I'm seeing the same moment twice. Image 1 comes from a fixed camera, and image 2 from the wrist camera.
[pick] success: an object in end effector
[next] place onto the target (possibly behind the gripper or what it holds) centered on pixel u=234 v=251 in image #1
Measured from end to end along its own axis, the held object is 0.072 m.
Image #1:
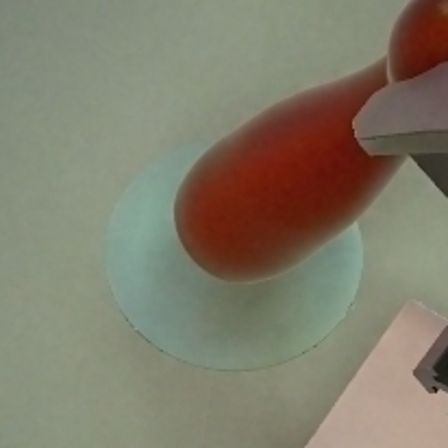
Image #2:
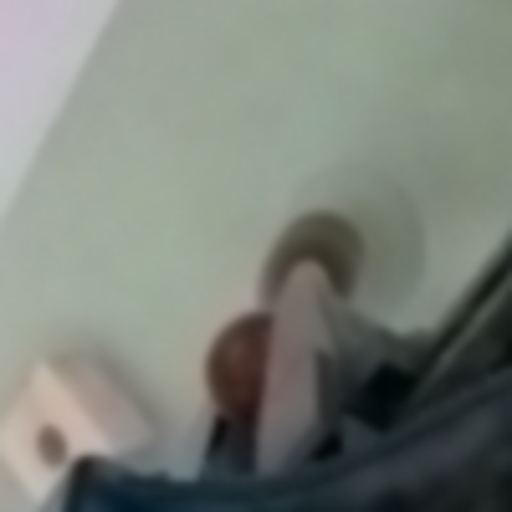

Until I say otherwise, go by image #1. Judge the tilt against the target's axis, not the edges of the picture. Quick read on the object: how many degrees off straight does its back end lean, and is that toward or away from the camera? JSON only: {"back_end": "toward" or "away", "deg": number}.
{"back_end": "toward", "deg": 6}
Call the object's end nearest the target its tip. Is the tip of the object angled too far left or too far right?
Too far left
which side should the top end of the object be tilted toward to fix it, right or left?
left
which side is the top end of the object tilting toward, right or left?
right
